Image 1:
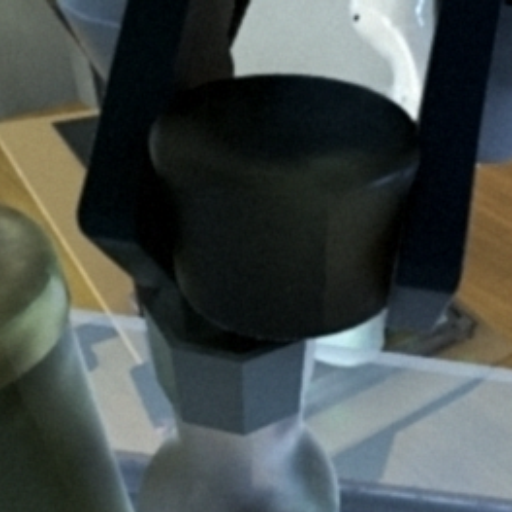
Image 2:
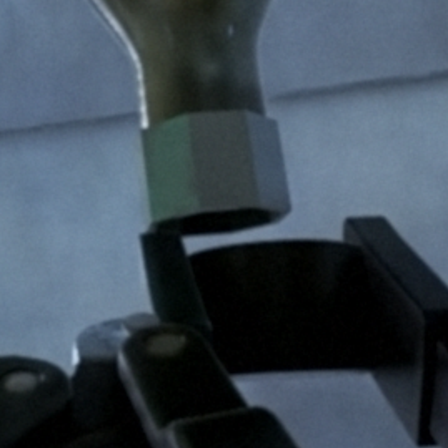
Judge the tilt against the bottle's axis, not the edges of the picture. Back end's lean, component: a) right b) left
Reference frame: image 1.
b

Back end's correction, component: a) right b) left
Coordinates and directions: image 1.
a

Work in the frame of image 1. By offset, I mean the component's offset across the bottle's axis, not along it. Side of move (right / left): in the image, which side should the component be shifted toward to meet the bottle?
Left
